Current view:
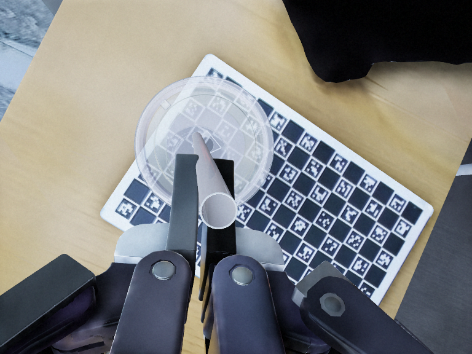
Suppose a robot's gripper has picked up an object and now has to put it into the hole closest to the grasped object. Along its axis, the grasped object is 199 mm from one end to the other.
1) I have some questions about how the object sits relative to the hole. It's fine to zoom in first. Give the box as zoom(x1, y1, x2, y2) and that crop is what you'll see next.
zoom(130, 100, 230, 200)
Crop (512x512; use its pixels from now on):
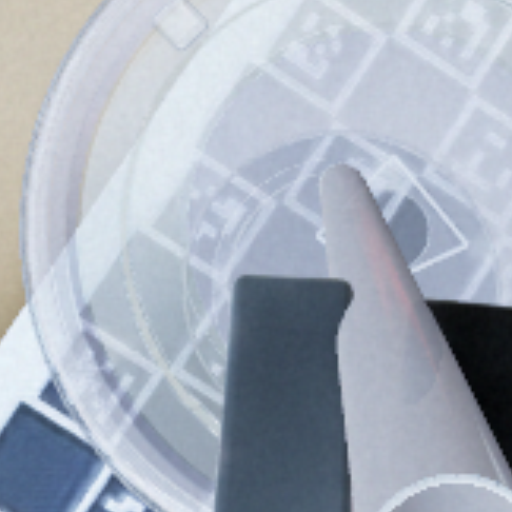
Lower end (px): (342, 186)
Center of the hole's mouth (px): (397, 223)
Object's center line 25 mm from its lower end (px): (346, 199)
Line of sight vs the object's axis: 4°
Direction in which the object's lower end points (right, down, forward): [-0.11, -0.16, 0.98]
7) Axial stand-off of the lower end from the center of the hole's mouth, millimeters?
Can't tell exactly when looking along the axis: probably 20 to 50 mm. A look from the side would settle it.
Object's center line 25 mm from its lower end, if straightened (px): (348, 162)
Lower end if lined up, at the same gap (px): (409, 202)
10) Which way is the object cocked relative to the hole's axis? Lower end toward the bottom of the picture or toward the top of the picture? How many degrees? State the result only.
10° up
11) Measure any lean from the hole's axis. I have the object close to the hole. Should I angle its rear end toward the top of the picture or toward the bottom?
Top
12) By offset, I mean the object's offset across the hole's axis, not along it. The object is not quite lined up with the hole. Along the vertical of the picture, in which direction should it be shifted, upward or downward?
Downward
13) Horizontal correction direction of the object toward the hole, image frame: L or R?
R
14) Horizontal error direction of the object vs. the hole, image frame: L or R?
L
